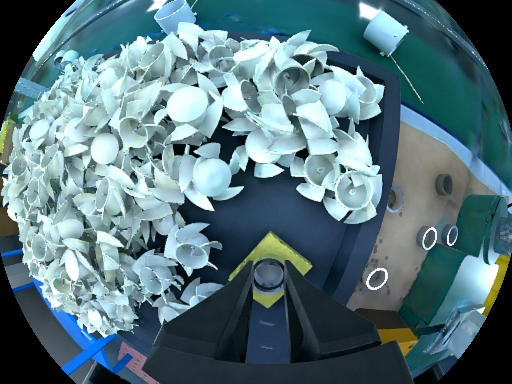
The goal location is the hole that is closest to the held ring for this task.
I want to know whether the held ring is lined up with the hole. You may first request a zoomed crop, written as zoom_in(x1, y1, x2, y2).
zoom_in(200, 200, 310, 310)
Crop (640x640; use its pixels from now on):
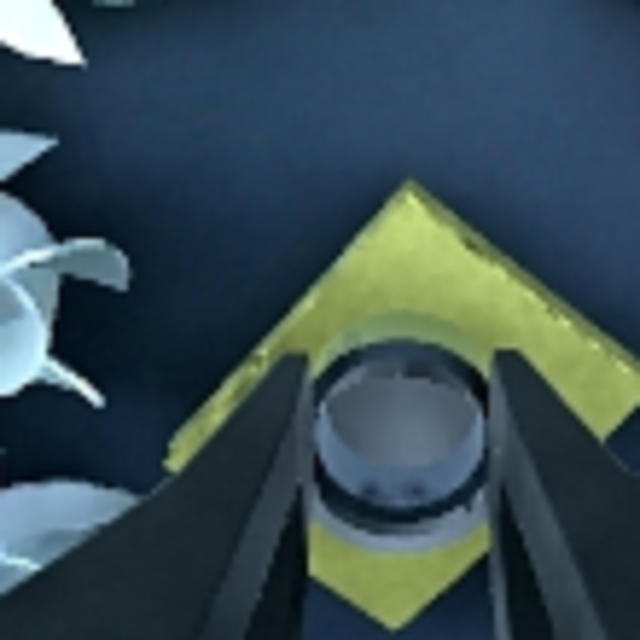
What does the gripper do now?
Swing the held ring's tail end 4° further from the camera, pivoting on its leading end. Shift the held ring 12 mm further from the camera. Then guide it straight in.
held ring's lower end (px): [402, 399]
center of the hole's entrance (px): [398, 459]
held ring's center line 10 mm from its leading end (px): [400, 430]
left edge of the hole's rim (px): [303, 448]
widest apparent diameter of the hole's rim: 191 px
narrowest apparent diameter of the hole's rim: 162 px
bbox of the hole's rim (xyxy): [303, 375, 493, 537]
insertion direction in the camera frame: [0.12, -0.01, 0.99]
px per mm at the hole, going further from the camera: 6.5
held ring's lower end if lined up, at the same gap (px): [395, 481]
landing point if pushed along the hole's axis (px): [405, 380]
